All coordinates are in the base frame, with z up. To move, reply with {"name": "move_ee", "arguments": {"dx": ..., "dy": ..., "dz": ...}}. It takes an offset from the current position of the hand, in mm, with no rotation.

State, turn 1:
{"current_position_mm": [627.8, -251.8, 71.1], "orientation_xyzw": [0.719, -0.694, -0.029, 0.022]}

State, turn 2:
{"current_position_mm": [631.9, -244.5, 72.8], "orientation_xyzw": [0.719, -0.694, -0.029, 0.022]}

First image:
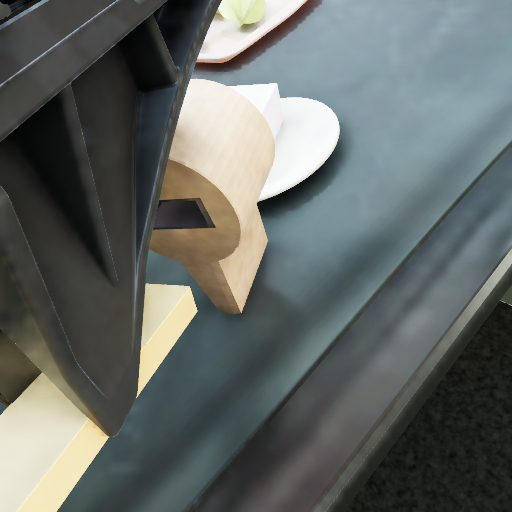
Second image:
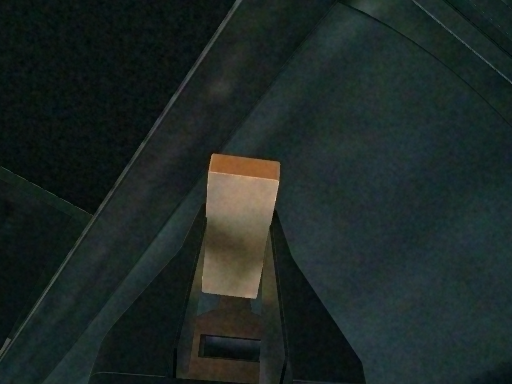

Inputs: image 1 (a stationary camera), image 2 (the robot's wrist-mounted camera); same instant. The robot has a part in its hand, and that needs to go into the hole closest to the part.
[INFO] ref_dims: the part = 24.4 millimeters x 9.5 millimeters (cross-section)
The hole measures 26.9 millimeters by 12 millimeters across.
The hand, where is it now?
[631.9, -244.5, 72.8]
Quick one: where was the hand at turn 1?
[627.8, -251.8, 71.1]
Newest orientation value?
[0.719, -0.694, -0.029, 0.022]
